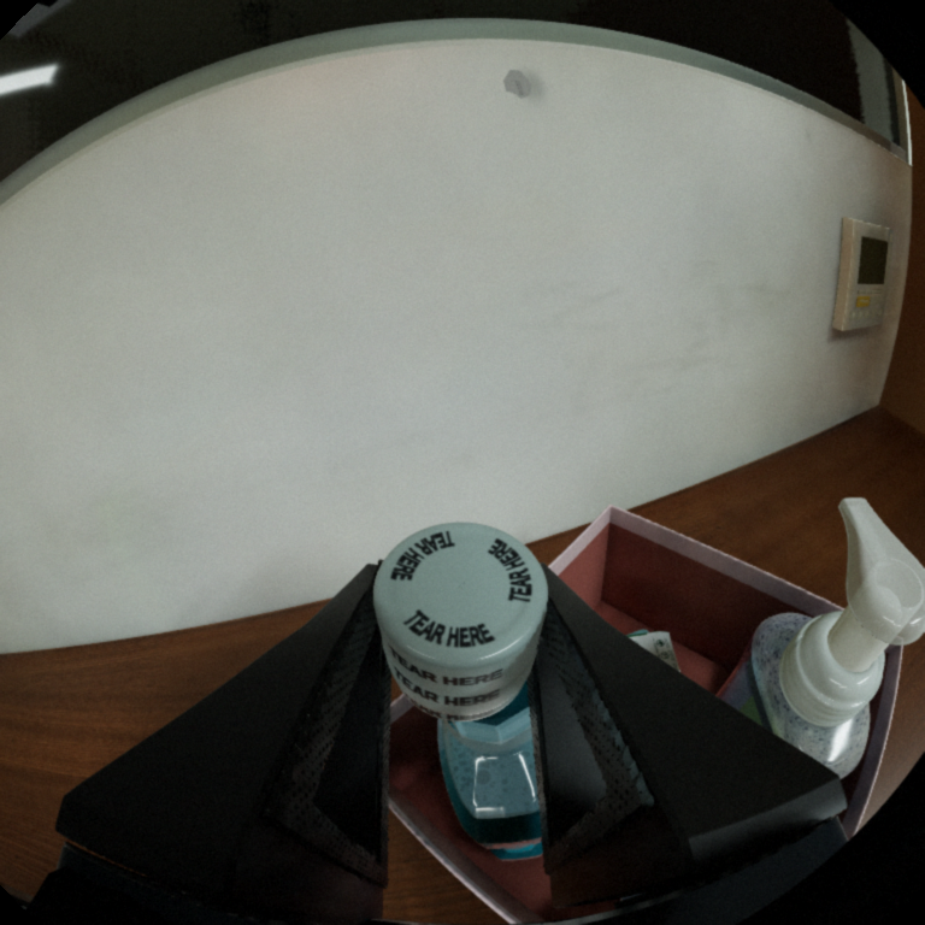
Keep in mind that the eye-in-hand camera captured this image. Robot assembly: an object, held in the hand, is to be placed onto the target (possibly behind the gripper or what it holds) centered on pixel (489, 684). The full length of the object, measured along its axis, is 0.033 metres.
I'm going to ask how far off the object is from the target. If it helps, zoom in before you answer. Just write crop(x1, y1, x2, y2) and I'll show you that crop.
crop(330, 530, 630, 830)
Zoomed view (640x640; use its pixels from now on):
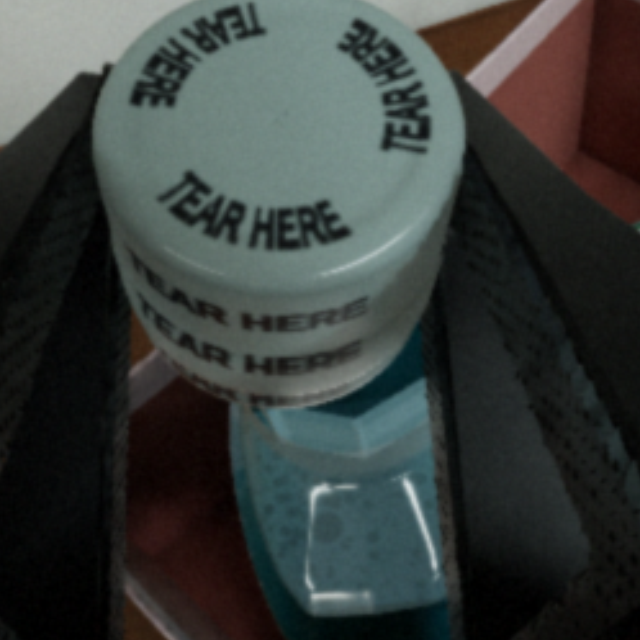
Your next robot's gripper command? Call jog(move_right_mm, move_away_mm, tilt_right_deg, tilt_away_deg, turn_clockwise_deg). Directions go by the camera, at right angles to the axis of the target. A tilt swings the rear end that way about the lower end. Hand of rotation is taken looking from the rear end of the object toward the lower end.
jog(5.0, -3.1, -7, 7, 0)
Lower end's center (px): (279, 276)
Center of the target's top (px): (339, 328)
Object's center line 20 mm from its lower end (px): (278, 189)
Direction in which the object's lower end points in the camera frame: [0.00, 0.77, 0.64]
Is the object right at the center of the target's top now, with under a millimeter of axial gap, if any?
No
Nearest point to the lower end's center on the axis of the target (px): (330, 287)
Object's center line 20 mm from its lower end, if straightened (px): (247, 172)
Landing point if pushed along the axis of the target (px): (292, 317)
